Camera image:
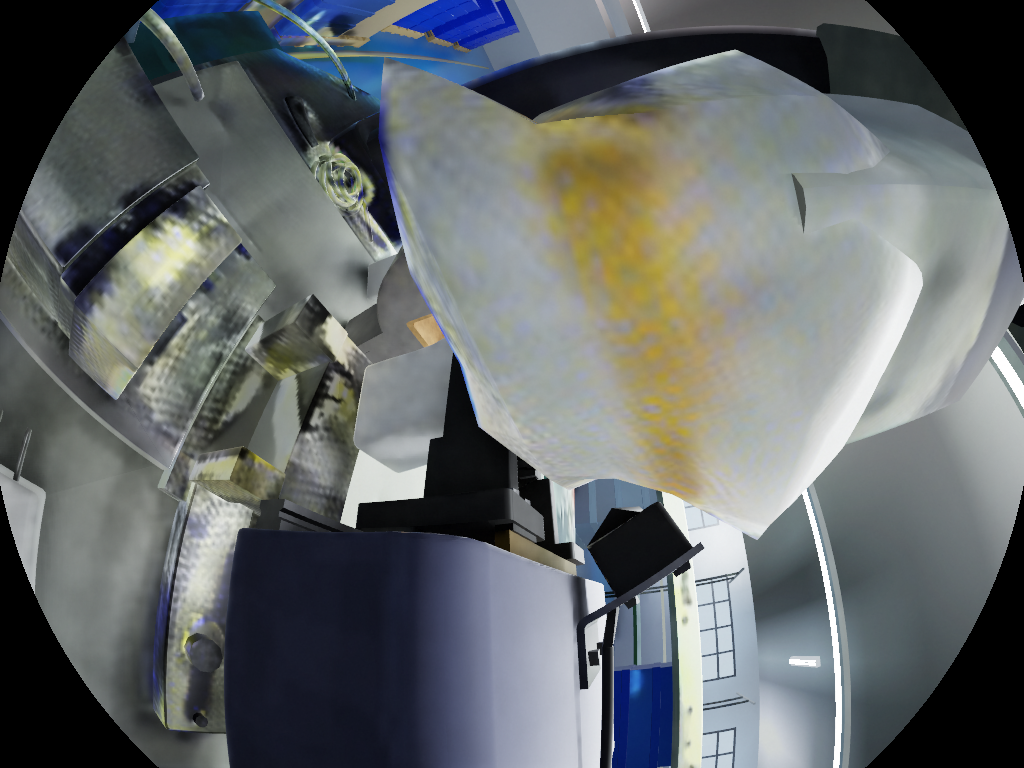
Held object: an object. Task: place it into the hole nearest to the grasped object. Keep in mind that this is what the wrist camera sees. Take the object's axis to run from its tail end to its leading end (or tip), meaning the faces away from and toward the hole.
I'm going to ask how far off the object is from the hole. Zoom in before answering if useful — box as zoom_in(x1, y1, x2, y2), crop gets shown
zoom_in(350, 180, 700, 530)
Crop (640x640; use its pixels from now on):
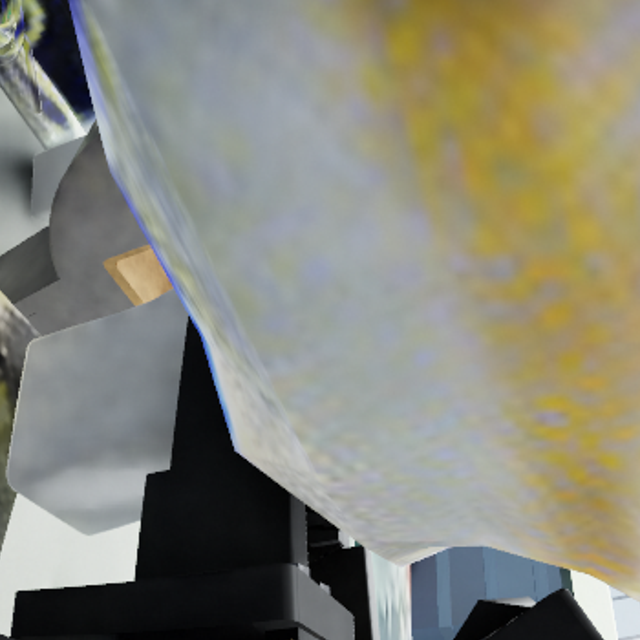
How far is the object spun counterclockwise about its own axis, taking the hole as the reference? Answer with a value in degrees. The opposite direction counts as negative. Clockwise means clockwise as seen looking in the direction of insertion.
-3
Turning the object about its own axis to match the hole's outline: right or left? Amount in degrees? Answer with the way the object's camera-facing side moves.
3° left
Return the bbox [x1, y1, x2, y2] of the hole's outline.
[112, 194, 366, 337]
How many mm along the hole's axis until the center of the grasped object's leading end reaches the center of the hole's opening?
30.6 mm
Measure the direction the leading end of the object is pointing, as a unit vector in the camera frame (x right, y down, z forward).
[-0.10, -0.79, 0.60]
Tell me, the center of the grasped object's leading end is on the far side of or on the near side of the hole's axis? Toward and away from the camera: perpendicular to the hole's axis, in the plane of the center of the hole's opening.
near side
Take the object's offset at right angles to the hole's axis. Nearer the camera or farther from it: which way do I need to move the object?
Farther from it.
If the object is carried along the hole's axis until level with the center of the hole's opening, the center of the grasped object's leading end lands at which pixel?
(189, 252)
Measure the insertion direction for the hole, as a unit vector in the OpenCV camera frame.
[0.05, -0.78, 0.63]
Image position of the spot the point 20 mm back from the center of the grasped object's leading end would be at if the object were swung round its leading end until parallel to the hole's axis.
(153, 401)
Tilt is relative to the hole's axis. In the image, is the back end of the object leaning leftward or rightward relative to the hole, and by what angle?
Rightward, 9°
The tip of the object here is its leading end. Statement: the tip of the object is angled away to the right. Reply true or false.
false
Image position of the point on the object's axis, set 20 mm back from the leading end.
(167, 403)
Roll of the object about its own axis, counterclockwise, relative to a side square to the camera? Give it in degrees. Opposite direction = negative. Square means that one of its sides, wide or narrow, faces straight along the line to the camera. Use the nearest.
29
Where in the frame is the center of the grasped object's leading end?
(169, 335)
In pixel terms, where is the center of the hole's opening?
(238, 273)
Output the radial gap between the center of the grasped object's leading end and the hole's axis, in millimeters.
14.8
